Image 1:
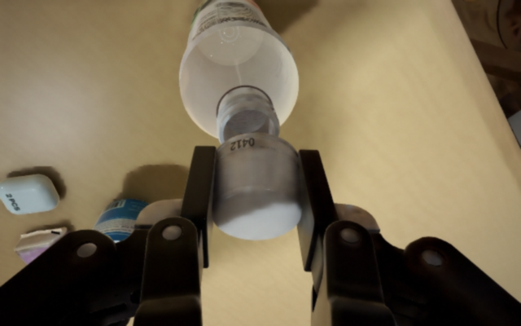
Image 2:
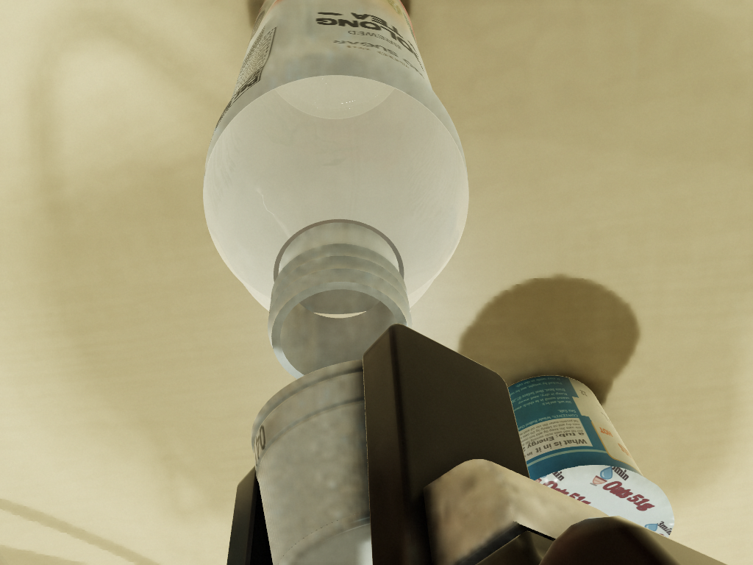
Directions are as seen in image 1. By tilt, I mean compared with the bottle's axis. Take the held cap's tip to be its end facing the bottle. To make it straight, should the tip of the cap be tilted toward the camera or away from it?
The tip should be tilted 13° away from the camera.

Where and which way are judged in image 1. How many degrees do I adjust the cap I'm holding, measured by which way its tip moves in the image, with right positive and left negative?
-8°

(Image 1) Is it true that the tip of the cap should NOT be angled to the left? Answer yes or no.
no

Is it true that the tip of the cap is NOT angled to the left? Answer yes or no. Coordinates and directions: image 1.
yes

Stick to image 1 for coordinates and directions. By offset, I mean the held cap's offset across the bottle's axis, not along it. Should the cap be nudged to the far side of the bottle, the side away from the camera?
No

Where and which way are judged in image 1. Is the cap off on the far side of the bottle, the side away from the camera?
Yes

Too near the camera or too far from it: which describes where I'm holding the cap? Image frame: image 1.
Too far from it.
